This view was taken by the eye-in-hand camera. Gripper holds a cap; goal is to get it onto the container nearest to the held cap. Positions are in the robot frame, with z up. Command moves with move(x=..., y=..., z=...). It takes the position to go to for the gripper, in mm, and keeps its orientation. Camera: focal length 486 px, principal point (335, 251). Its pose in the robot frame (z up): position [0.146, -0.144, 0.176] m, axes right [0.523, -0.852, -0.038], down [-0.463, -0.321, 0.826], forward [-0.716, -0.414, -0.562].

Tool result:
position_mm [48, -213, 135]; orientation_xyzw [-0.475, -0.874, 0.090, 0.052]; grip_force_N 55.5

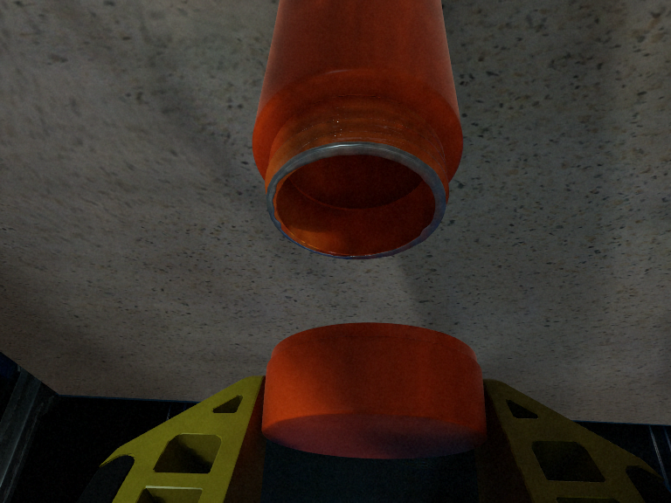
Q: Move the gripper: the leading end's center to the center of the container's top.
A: move(x=68, y=-194, z=109)
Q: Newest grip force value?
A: 55.5 N
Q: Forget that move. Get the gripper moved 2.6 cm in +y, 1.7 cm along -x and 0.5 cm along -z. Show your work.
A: Now at [48, -213, 135]
Move by [-17, 26, -5]
x: 48 - 17 = 31
y: -213 + 26 = -187
z: 135 - 5 = 130
Final answer: move(x=31, y=-187, z=130)
